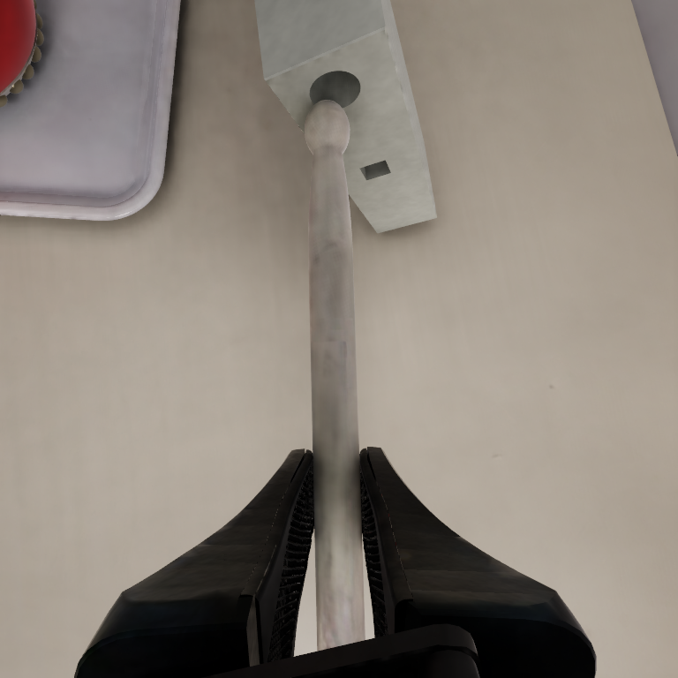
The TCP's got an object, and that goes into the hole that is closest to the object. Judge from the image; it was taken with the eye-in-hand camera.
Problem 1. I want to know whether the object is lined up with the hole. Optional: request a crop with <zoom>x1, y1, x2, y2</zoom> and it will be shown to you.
<zoom>170, 0, 420, 250</zoom>
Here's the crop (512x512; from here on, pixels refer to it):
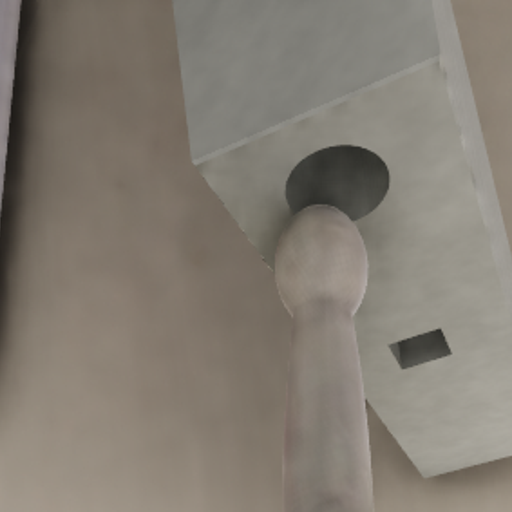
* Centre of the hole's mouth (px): (337, 187)
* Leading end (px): (320, 212)
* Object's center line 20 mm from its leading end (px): (323, 332)
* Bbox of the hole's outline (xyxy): [285, 145, 389, 225]
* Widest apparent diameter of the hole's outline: 106 px
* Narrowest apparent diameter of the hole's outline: 78 px
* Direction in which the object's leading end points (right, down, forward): [-0.03, -1.00, 0.08]
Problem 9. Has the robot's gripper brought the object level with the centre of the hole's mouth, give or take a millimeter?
Yes
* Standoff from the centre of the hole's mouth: 0.05 cm
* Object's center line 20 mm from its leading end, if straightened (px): (336, 328)
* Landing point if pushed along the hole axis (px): (319, 209)
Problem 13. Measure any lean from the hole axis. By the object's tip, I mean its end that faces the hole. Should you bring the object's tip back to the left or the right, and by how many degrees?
The left, 6°
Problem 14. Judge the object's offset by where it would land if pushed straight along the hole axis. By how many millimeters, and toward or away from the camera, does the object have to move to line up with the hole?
3.9 mm toward the camera.
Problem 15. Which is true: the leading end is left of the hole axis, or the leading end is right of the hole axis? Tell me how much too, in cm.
0.33 cm left
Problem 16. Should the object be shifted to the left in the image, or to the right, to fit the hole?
It should be shifted to the right.
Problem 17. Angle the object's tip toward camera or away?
away
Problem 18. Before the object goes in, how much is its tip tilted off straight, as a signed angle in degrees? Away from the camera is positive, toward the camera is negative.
-2°
